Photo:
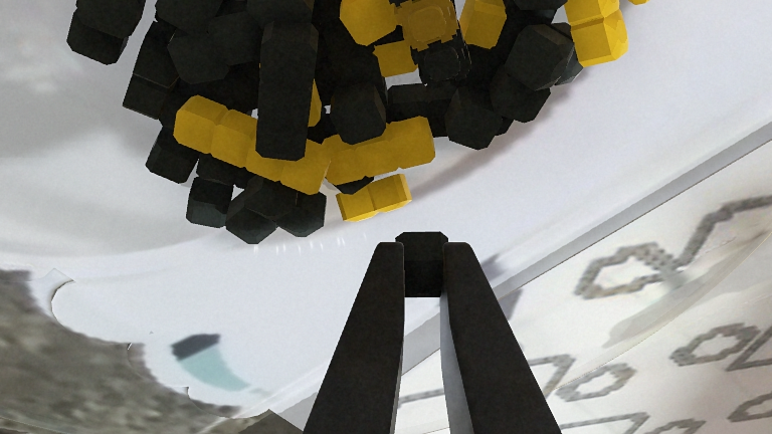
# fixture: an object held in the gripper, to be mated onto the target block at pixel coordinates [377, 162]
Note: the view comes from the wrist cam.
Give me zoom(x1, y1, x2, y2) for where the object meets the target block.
zoom(290, 80, 570, 360)
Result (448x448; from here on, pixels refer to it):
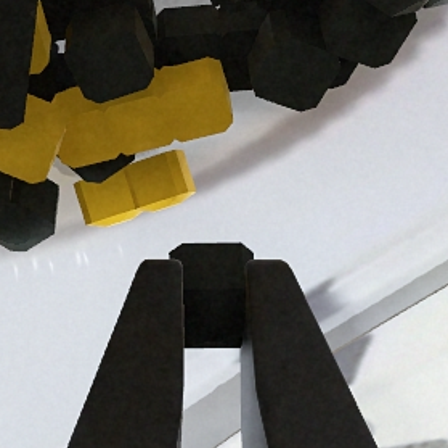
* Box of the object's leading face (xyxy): [168, 242, 254, 302]
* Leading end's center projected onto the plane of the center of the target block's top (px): (198,140)
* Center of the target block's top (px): (141,131)
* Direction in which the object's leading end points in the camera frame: [0.00, -0.67, 0.74]

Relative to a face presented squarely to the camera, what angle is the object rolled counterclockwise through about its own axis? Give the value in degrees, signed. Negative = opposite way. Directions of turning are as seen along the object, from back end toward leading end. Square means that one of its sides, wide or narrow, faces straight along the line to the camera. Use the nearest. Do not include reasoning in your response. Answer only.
-3.2

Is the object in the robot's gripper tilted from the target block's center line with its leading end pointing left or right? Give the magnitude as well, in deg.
Right, 1.6°
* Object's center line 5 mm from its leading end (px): (212,308)
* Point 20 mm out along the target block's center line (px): (143,248)

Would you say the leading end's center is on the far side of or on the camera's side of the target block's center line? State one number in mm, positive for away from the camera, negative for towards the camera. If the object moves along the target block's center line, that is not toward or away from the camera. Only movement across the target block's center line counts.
+1.9

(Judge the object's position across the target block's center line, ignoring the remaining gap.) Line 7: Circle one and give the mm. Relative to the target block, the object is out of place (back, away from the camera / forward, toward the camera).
Back, away from the camera, 1.9 mm
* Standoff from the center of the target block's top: 22.1 mm
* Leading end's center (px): (210,272)
